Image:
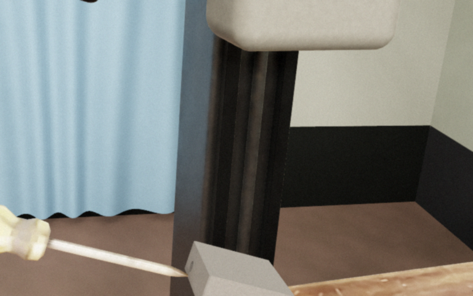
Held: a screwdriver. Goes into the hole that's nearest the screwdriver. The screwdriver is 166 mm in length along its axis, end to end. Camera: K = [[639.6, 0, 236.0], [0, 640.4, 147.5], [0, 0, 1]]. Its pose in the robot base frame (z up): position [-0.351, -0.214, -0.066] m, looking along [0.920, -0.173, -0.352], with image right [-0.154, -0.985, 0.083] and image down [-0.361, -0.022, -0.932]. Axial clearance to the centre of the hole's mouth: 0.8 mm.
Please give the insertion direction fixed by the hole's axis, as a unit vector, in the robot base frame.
[0.00, -0.96, -0.28]
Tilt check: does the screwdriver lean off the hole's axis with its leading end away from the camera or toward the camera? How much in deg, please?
0°
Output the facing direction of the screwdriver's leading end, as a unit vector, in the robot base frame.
[0.00, -0.96, -0.27]
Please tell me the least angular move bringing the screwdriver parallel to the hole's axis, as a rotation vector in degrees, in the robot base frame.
[1, 0, 0]
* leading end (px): (187, 275)
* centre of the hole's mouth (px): (191, 266)
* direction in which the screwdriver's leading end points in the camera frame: [0.93, 0.27, 0.26]
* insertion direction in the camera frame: [0.92, 0.28, 0.27]
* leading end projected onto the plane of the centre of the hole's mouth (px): (189, 275)
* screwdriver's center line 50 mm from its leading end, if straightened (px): (88, 250)
